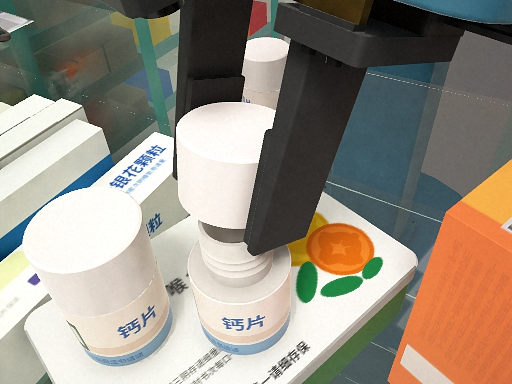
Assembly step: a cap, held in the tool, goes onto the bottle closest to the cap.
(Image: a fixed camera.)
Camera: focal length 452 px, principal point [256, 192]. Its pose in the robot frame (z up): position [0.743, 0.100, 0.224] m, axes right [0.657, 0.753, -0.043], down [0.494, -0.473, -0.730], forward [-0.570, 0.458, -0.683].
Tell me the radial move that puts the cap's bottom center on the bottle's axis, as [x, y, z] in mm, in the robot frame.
[6.8, -5.9, 0.0]
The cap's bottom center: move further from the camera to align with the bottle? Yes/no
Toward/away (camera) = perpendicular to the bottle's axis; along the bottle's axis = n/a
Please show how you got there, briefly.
Bottom at [234, 192], bottle at [234, 217]
Gap along the axis ≈ 3.8 mm
Pushed straight on, it lands at [235, 200]
Its miss has a component of 17.5 px further from the camera
Scale that way ≈ 1.96 px/mm
Offset = 17.5 / 1.96 = 8.9 mm
=> No
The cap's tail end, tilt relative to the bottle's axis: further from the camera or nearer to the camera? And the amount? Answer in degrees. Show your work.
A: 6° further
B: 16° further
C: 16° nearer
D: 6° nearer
Bottom at [234, 192]
20 mm back along its center line: [237, 144]
If it were straight, that would be at [230, 148]
The difference has a component of 3.8 px further from the camera
At about 1.82 px/mm, that's 3.8 / 1.82 = 2.1 mm
Its tail end leans asin(2.1 / 20) = 6° that way, so its bottom points nearer to the camera
=> A
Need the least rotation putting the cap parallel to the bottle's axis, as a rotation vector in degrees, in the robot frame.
[10, 1, 0]
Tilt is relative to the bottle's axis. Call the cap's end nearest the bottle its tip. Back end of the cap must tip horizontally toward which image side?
Left
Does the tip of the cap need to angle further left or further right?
Further right
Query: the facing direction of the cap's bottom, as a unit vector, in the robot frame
[0.01, -0.17, -0.99]
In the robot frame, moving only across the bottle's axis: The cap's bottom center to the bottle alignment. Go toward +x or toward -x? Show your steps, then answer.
Move to the right ≈ -1.0 mm, along [0.57, 0.82, 0.00]
Move further from the camera ≈ -8.9 mm, along [-0.82, 0.57, 0.00]
x: -1.0 × 0.57 + -8.9 × -0.82 = 6.7 mm
=> +x
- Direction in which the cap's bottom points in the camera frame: [-0.07, 0.80, 0.59]
